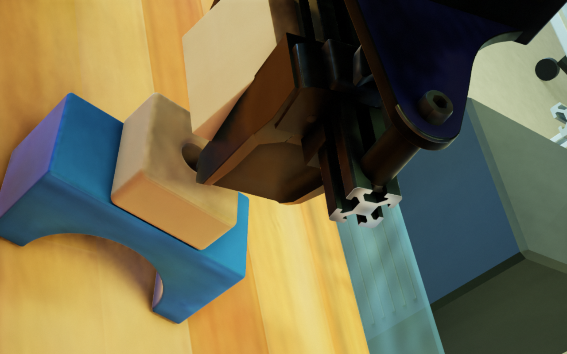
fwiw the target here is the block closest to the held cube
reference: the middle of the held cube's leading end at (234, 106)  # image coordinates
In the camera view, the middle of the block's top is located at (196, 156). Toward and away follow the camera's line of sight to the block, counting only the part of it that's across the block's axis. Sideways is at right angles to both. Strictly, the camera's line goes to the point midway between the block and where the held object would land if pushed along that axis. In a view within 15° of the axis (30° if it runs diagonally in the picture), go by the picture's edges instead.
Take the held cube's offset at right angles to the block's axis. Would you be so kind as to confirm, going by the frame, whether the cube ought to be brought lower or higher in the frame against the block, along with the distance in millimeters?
Lower, 3.2 mm

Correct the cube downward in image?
Yes
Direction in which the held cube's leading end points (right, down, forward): [-0.67, 0.51, 0.54]
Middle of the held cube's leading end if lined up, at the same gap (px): (248, 112)

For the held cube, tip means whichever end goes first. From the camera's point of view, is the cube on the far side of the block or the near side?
The near side

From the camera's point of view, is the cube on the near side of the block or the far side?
The near side.
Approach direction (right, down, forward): [-0.67, 0.51, 0.54]

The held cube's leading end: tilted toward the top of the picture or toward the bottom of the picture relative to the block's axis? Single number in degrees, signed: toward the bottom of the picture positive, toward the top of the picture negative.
0
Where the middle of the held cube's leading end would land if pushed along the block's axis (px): (182, 151)

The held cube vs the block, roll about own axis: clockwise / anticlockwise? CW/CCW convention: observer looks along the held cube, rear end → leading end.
Anticlockwise

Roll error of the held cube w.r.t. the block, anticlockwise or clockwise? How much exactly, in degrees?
11° anticlockwise
